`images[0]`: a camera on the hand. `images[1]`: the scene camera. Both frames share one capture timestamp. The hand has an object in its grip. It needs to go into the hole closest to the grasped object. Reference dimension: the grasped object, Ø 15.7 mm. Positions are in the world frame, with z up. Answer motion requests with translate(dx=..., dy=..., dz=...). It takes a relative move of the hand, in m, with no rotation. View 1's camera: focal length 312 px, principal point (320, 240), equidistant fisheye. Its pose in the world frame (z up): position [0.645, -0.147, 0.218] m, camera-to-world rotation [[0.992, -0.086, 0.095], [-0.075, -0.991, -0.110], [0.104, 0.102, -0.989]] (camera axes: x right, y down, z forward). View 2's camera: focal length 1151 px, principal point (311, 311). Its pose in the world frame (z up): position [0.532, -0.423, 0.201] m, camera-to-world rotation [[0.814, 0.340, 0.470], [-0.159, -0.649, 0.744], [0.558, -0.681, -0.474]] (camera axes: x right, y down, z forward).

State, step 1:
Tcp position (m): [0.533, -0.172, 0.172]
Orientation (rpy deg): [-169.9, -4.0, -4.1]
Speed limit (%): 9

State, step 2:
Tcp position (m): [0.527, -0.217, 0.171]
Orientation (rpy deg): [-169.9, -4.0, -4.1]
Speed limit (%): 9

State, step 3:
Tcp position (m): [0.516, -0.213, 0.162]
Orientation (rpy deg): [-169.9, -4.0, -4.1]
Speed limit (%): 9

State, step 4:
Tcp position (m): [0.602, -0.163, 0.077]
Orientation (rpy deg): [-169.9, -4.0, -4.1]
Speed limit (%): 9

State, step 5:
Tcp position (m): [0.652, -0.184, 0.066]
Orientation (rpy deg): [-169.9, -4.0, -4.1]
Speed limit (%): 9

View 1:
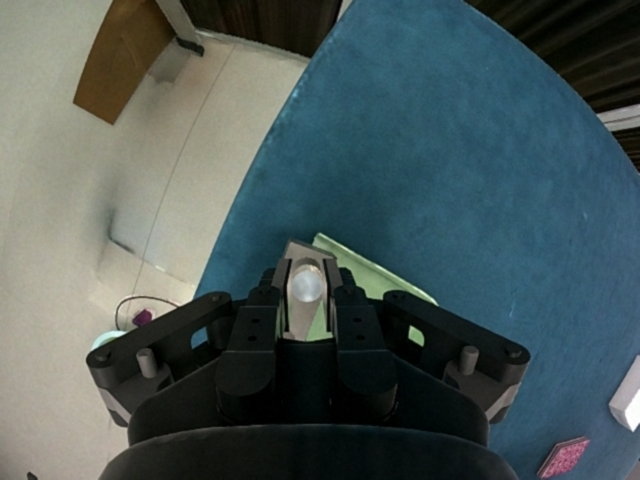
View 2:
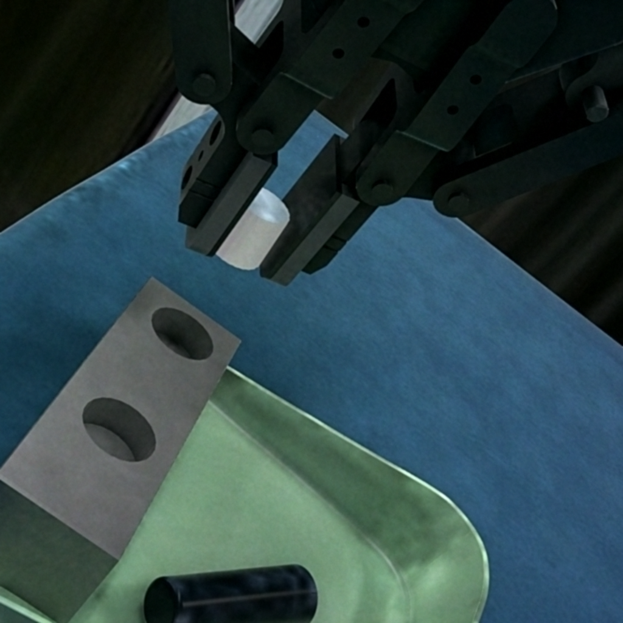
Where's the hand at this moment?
[0.652, -0.184, 0.066]

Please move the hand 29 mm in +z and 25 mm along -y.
translate(dx=0.000, dy=-0.025, dz=0.029)

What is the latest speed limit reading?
9%

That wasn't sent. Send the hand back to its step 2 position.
translate(dx=-0.125, dy=-0.033, dz=0.105)

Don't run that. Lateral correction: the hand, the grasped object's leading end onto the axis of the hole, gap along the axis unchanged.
translate(dx=0.001, dy=-0.003, dz=0.000)
